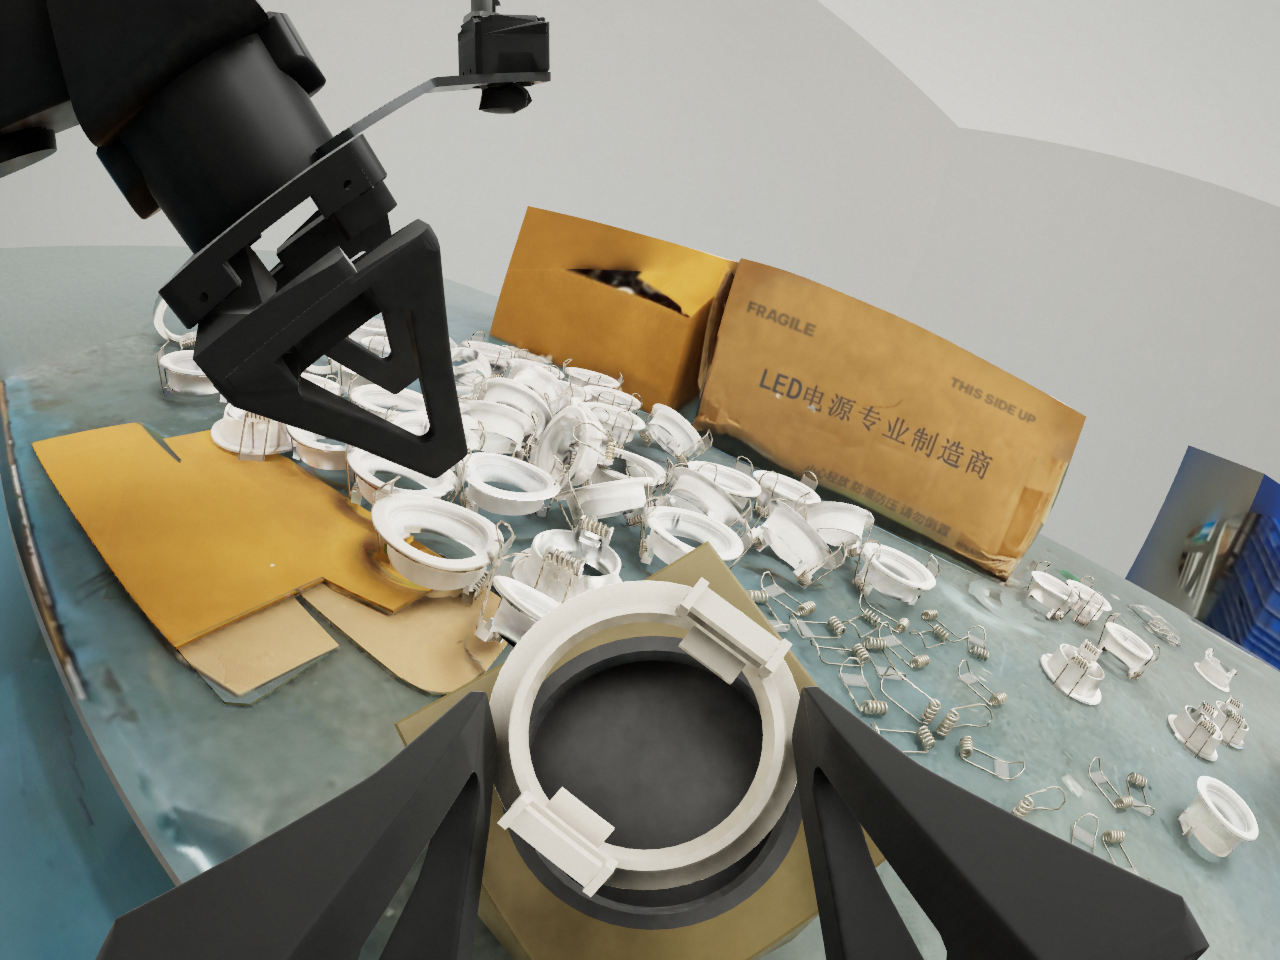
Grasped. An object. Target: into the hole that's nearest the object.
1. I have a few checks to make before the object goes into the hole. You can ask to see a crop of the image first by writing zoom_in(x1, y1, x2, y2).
zoom_in(360, 370, 950, 960)
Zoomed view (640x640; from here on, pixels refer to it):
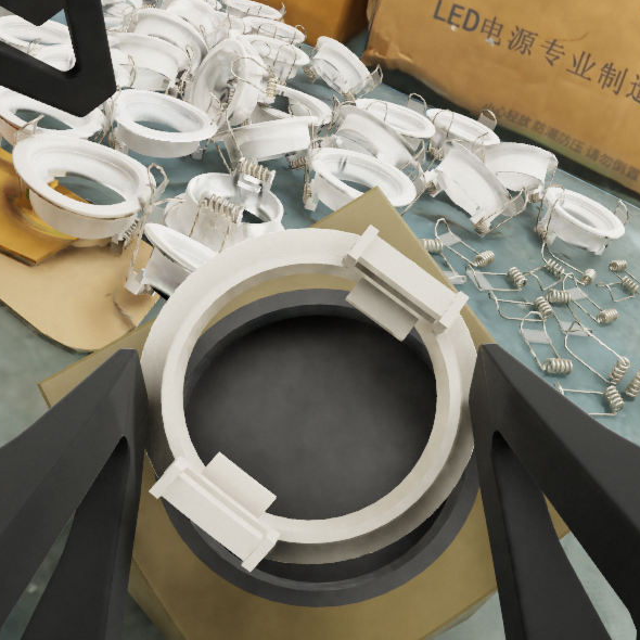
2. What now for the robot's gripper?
Tilt the object's tail end 7 deg up in the image, pivoting on its leading end. Shift the object 1.7 mm right and 8.5 mm down in the image. Then guide it straight in.
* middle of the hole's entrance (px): (318, 446)
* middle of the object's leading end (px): (309, 396)
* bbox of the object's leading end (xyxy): [138, 230, 479, 561]
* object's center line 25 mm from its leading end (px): (312, 399)
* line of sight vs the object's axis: 1 deg
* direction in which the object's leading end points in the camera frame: [-0.01, 0.39, 0.92]
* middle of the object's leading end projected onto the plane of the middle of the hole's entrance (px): (310, 407)
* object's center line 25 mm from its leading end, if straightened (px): (308, 378)
